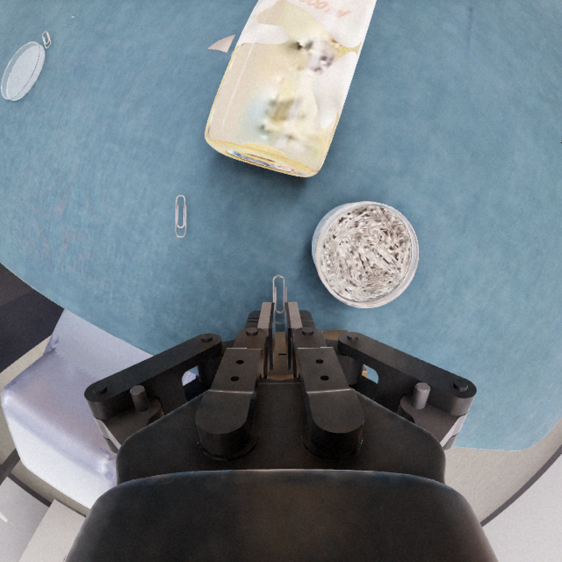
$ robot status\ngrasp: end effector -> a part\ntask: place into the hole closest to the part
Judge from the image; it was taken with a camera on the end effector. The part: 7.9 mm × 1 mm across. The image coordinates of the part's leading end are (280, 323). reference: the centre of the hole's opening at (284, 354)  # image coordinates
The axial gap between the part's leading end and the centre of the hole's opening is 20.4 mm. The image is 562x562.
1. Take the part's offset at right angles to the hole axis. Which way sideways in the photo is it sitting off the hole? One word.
left
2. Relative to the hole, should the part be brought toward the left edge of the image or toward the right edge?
It should be brought toward the right edge.
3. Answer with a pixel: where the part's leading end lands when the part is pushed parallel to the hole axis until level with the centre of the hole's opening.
(280, 354)
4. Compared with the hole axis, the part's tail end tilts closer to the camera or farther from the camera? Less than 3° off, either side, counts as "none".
farther
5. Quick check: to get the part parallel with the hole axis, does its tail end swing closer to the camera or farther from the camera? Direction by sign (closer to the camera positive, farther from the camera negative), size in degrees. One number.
+5
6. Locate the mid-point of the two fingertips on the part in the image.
(279, 323)
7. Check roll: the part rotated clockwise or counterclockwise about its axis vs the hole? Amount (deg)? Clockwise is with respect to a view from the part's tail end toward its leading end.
Unclear from this view: somewhere between 26° clockwise and 8° counterclockwise. I'd look again from closer, or from another side.
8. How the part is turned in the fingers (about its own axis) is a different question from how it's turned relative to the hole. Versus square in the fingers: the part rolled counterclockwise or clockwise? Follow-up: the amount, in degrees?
Hard to tell from this view: somewhere between 20° clockwise and 14° counterclockwise. A closer look or another angle would help.
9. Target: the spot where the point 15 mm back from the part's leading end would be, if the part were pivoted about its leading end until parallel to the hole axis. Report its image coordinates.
(279, 299)
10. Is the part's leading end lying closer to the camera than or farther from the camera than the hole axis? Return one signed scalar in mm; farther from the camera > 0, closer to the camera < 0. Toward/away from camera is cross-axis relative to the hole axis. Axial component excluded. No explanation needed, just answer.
+0.5
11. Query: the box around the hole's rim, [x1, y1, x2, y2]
[277, 353, 291, 355]
